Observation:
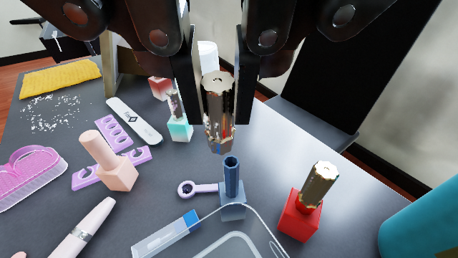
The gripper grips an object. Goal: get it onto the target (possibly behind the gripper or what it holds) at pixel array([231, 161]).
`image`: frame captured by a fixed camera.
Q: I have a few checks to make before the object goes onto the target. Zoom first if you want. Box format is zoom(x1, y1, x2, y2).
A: zoom(160, 80, 290, 210)
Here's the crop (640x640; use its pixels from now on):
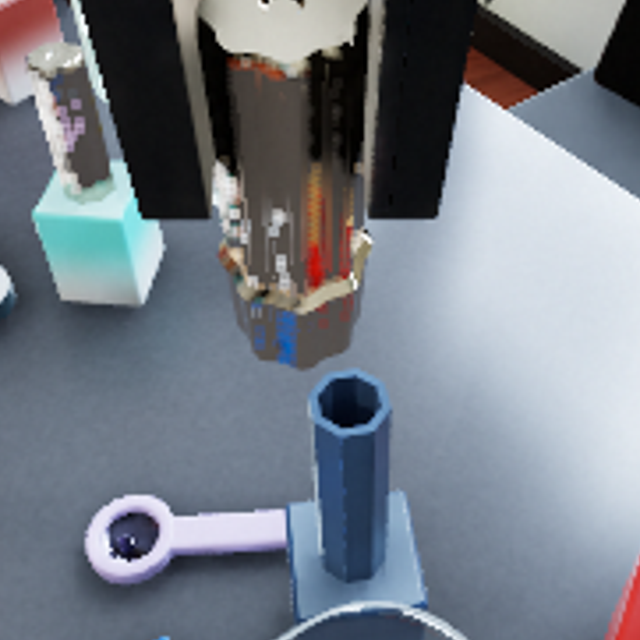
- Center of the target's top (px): (349, 401)
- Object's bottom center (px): (299, 314)
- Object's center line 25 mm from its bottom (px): (293, 201)
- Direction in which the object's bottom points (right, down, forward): [-0.01, 0.58, 0.82]
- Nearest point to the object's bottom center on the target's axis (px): (347, 287)
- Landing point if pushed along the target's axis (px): (307, 428)
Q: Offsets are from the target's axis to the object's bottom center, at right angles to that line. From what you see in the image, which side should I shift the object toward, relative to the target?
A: The right
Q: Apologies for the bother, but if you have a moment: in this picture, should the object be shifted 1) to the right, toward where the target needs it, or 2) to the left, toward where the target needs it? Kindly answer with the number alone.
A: 1
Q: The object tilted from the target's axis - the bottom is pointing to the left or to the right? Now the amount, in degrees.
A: 1° left
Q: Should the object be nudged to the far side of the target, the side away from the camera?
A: Yes
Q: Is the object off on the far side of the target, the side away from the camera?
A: No
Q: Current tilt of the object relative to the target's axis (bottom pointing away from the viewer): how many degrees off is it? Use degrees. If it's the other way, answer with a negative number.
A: +11
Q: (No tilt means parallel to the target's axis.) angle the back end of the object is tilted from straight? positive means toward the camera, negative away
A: +11°
